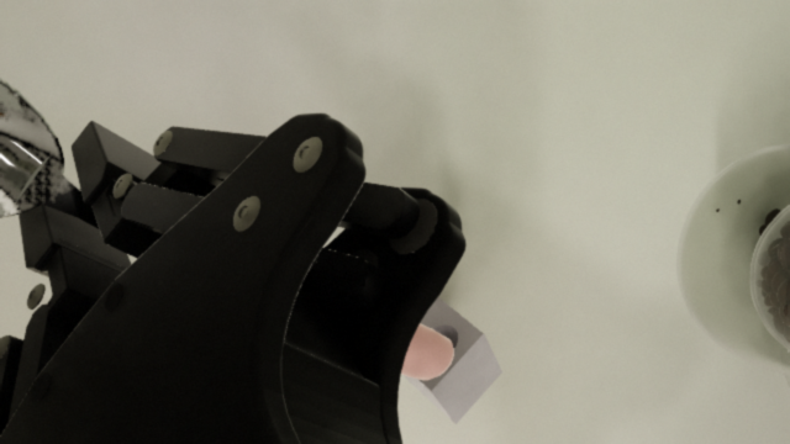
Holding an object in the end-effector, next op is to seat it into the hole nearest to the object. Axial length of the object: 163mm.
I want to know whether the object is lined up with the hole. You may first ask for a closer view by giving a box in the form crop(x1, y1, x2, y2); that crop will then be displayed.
crop(330, 264, 510, 444)
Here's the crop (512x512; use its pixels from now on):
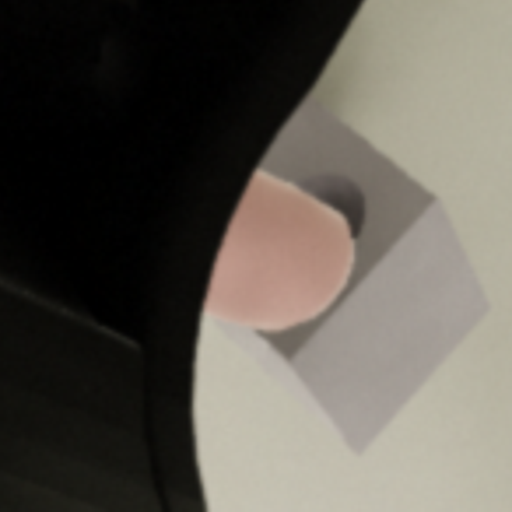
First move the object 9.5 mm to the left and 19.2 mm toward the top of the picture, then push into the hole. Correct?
No. Swing the object's rear end 19.7° to the right and 3.1° toward the top of the picture, pivoting on its leading end. Then make that move, and slide it straight in.
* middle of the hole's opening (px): (304, 231)
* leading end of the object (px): (324, 280)
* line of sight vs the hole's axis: 23.9°
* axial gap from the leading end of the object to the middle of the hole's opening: 35.4 mm
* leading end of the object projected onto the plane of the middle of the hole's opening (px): (390, 382)
